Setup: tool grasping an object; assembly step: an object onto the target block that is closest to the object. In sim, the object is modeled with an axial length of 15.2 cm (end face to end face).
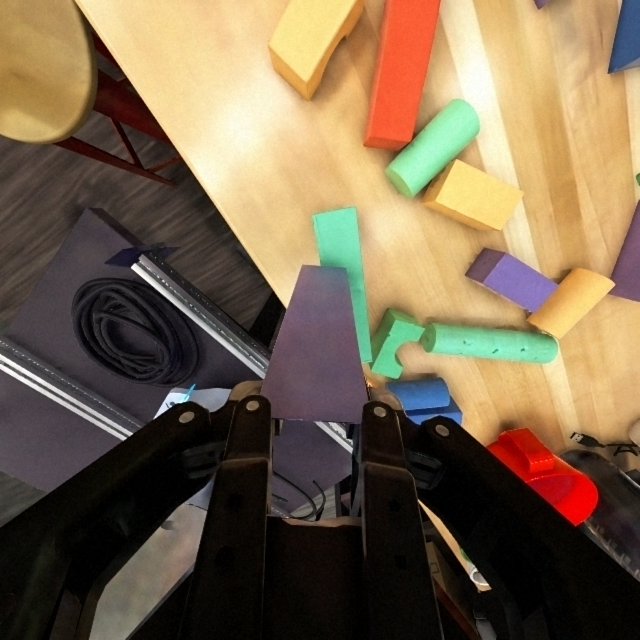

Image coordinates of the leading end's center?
(320, 305)
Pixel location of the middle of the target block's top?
(346, 297)
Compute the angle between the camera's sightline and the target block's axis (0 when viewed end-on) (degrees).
19
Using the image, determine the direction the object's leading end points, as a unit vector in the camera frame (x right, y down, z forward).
[0.00, -0.51, 0.86]
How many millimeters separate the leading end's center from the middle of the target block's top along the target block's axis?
Can't tell exactly at this size: roughly 0 to 23 mm. A closer look would settle it.
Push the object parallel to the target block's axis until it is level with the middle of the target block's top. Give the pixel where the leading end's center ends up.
(320, 302)
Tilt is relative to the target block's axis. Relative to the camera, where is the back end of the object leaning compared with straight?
Away from the camera
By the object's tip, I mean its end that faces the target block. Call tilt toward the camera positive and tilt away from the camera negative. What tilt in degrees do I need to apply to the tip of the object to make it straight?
-8°
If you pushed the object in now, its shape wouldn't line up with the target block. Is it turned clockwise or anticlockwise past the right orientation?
It's turned clockwise past it.
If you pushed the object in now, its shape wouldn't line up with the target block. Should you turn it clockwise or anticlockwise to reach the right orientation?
Turn it anticlockwise.
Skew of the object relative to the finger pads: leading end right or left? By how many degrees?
0°
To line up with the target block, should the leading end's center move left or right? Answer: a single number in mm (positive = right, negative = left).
24.2
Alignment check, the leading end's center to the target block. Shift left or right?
Right
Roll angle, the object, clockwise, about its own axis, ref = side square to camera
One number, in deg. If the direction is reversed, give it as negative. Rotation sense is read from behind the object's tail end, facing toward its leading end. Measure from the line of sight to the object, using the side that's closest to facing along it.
5
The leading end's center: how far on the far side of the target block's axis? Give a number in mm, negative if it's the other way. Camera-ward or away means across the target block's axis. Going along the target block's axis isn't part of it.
0.8
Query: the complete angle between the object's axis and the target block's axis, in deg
8
